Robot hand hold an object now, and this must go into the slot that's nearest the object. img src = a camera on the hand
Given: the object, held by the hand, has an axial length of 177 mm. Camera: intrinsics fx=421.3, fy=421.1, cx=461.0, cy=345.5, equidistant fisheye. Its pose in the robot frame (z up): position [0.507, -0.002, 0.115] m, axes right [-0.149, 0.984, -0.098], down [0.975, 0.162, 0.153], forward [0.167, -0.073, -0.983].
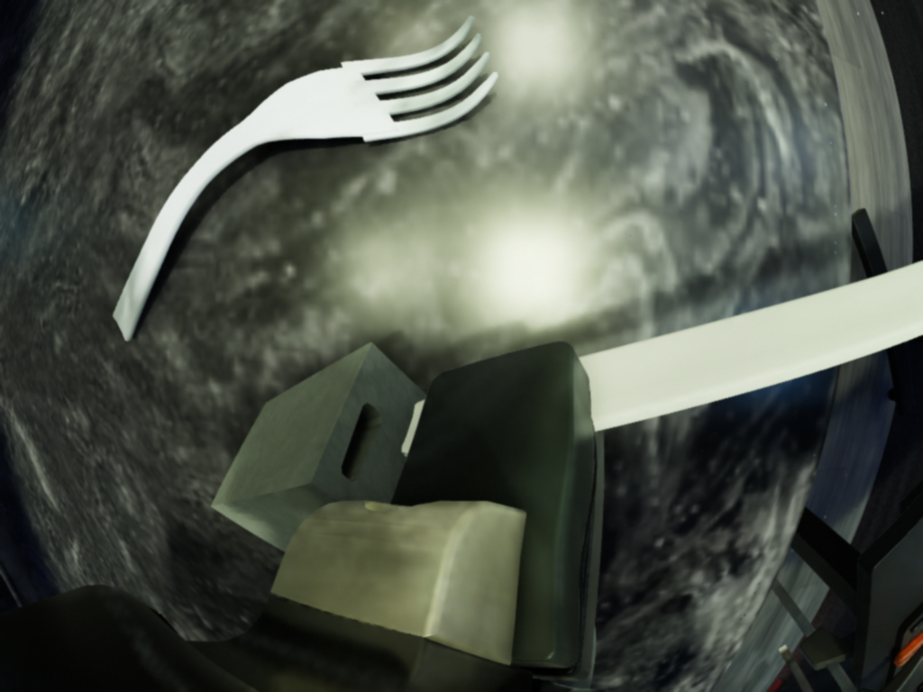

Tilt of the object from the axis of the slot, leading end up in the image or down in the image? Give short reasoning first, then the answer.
Leading end at [414, 431]
50 mm back along its center line: [754, 353]
If it were straight, that would be at [742, 303]
The difference has a component of 52.4 px down in the image
At about 8.5 px/mm, that's 52.4 / 8.5 = 6.2 mm
Its back end leans asin(6.2 / 50) = 7° that way, so its leading end points up in the image
So: Up
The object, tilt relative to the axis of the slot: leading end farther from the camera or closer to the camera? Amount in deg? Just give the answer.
Closer, 3°
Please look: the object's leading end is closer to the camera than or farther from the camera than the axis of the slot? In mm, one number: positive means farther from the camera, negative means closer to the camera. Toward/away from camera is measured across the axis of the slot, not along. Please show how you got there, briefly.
Leading end at [414, 431], slot at [363, 442]
Gap along the axis ≈ 5.4 mm
Pushed straight in, it lands at [390, 439]
Its miss has a component of 27.1 px farther from the camera
Scale that way ≈ 4.39 px/mm
Offset = 27.1 / 4.39 = 6.2 mm
So: 6.2
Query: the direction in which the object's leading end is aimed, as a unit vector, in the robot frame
[0.45, -0.83, -0.33]
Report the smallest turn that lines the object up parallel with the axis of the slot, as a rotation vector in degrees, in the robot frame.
[3, -2, 7]
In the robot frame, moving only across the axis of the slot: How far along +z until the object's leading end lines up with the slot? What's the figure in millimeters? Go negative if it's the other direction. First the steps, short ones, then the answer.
Move down in the image ≈ -0.9 mm, along [0.83, 0.50, 0.25]
Move farther from the camera ≈ -6.2 mm, along [0.01, 0.44, -0.90]
z: -0.9 × 0.25 + -6.2 × -0.9 = 5.4 mm
So: 5.4
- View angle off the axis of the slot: 43°
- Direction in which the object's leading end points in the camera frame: [-0.85, 0.25, 0.46]
